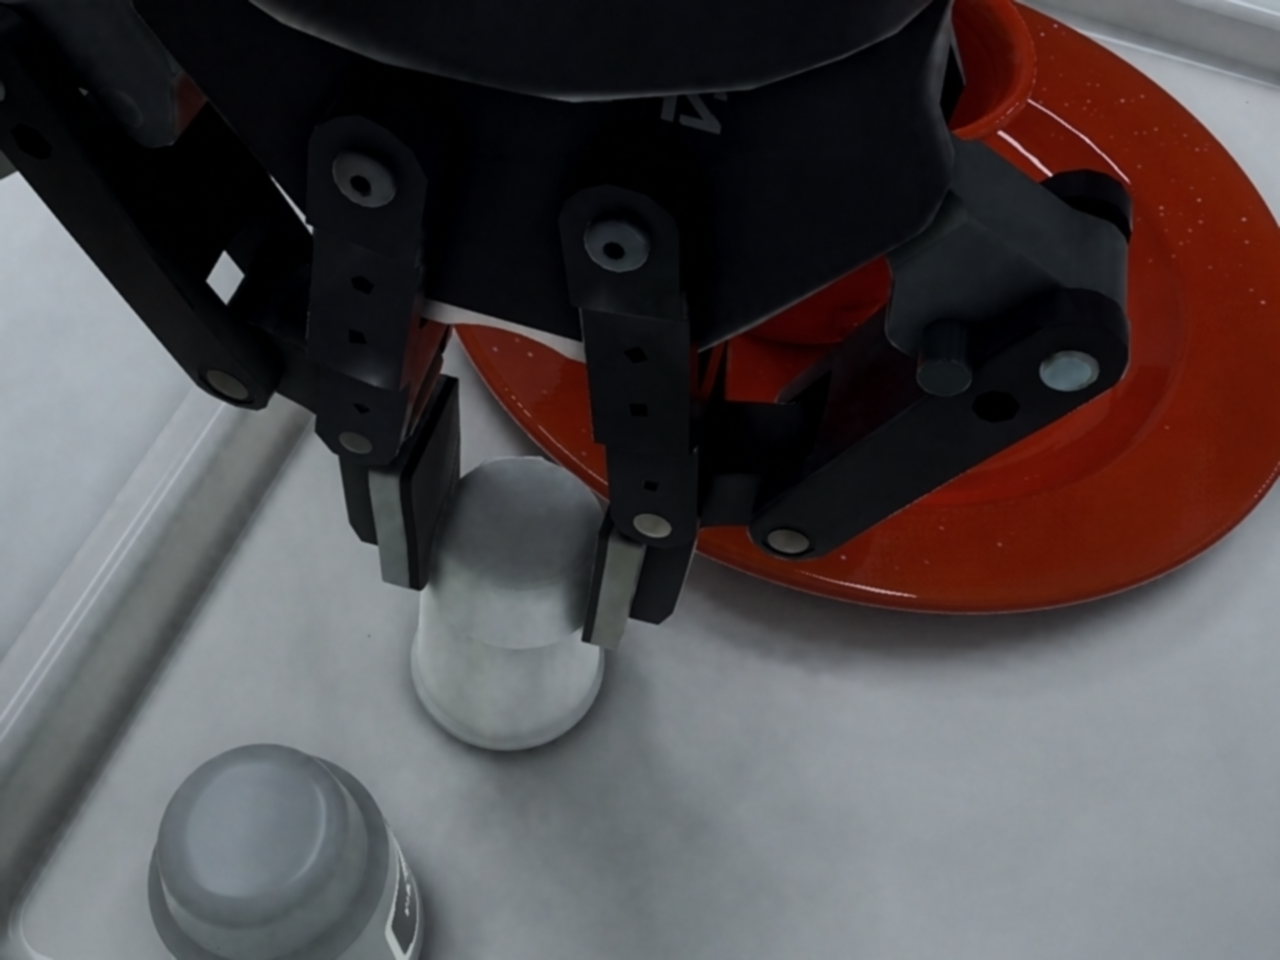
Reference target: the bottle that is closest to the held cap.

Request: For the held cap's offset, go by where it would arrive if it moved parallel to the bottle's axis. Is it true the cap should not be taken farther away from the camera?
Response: No
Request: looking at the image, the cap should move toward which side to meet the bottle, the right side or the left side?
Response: the left side
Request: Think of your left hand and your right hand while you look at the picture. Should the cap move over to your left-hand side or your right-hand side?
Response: It should move over to the left-hand side.
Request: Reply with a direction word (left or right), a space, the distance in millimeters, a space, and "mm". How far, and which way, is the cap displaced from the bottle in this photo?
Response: right 1.0 mm
